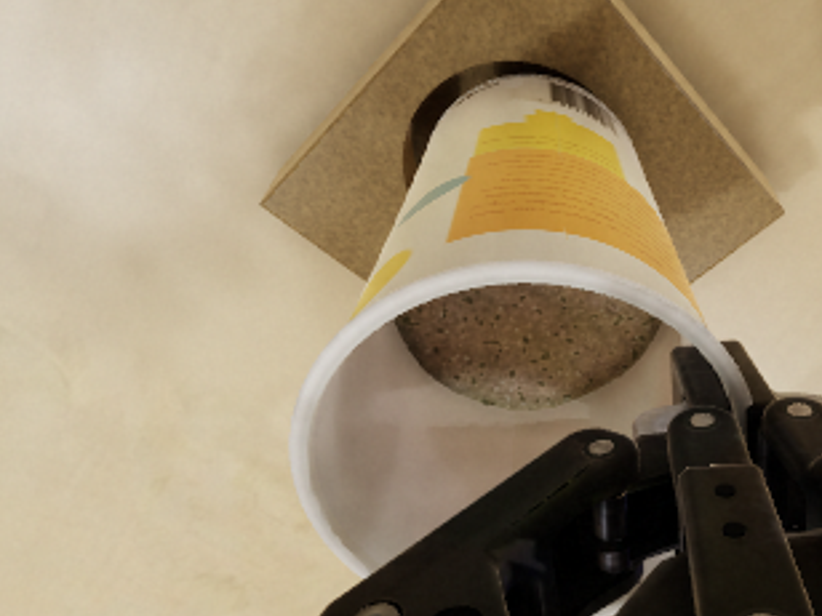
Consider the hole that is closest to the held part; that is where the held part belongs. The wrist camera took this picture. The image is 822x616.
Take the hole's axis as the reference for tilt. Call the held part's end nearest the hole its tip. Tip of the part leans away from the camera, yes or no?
Yes
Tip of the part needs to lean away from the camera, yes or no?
No
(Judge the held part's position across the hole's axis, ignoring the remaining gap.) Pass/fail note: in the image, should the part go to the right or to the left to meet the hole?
To the left
